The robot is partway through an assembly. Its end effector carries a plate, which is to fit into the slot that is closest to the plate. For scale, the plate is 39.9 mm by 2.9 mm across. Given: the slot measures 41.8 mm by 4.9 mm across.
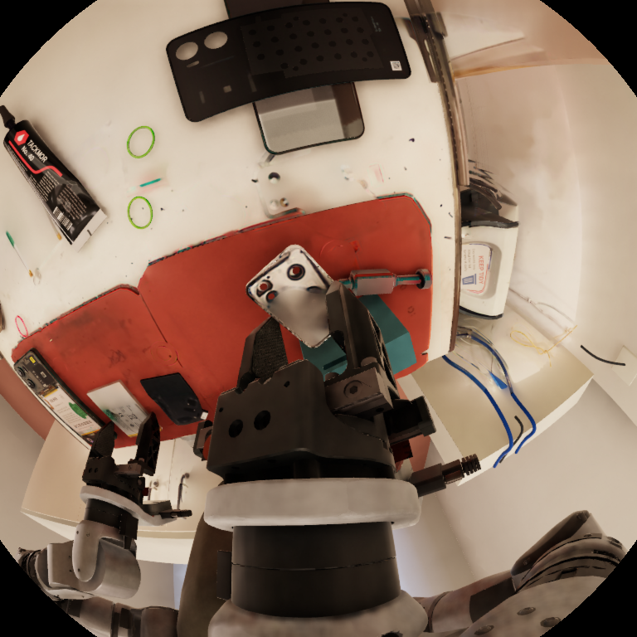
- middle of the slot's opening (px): (350, 355)
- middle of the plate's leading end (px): (336, 330)
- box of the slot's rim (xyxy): [322, 339, 377, 370]
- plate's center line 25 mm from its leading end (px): (312, 307)
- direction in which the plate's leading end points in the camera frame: [0.60, 0.57, 0.57]
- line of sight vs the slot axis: 46°
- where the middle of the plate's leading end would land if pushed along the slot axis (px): (349, 355)

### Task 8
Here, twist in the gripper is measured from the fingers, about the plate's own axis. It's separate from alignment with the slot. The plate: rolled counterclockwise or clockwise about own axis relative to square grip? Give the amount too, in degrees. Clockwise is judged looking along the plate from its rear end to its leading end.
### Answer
15° counterclockwise

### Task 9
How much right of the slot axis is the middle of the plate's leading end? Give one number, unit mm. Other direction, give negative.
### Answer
0

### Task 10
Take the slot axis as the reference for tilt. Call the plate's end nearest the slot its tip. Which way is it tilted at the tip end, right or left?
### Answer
right

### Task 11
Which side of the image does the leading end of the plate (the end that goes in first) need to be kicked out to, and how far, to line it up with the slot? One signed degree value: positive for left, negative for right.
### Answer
14°

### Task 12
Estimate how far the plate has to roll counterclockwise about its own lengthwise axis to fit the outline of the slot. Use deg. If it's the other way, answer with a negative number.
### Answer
-4

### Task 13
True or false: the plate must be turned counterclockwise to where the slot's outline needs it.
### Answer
False

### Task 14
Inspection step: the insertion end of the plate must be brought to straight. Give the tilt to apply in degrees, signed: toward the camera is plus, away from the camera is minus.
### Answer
3°

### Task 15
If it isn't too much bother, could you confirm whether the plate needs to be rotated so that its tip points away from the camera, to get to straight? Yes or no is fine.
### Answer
No
